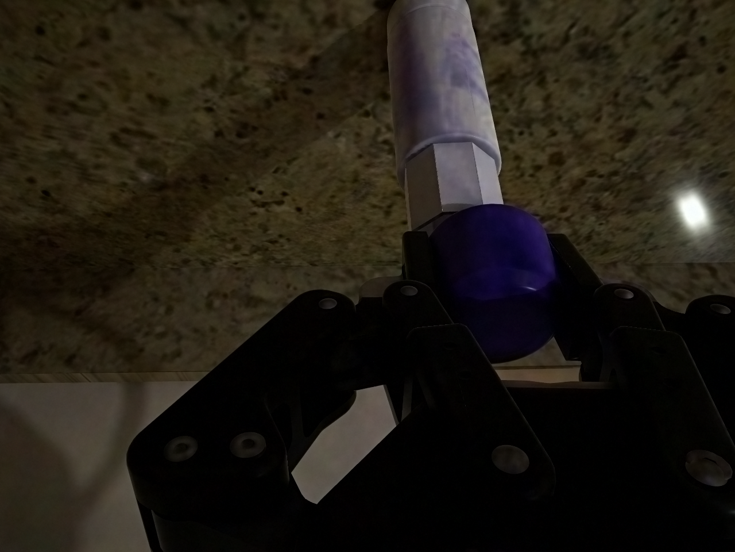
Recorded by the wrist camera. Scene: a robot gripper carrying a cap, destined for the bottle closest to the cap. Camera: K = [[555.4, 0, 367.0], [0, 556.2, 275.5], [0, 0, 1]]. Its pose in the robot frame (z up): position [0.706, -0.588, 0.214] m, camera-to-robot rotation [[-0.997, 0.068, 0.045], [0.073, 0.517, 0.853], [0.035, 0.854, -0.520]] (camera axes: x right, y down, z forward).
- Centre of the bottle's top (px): (457,240)
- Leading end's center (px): (484,249)
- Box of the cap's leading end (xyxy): [423, 200, 545, 290]
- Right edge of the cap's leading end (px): (546,238)
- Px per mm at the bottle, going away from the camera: 1.8
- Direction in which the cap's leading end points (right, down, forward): [0.01, -0.71, 0.71]
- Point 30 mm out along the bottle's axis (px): (470,326)
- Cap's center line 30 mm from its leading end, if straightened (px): (500,341)
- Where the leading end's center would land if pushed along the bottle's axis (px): (480,231)

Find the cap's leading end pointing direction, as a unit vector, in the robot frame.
[-0.03, 0.24, -0.97]

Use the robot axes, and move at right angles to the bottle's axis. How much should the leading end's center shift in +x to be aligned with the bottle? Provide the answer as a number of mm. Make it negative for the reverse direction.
6.8

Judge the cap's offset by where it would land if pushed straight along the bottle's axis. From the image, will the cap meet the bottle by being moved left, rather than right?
Yes

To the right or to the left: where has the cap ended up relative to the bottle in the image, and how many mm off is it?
To the right, 7.3 mm

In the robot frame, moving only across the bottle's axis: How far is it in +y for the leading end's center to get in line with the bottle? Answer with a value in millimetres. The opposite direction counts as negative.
4.0

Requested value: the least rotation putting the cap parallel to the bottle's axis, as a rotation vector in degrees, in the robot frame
[-14, -2, 0]

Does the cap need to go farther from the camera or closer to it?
Farther from the camera, by 2.8 mm.

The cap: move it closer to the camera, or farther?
Farther

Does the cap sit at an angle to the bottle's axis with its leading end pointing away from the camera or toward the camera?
Away

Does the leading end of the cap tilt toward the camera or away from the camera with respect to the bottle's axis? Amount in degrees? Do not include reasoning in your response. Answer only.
Away, 14 degrees

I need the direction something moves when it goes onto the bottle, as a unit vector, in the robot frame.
[0.00, 0.00, -1.00]
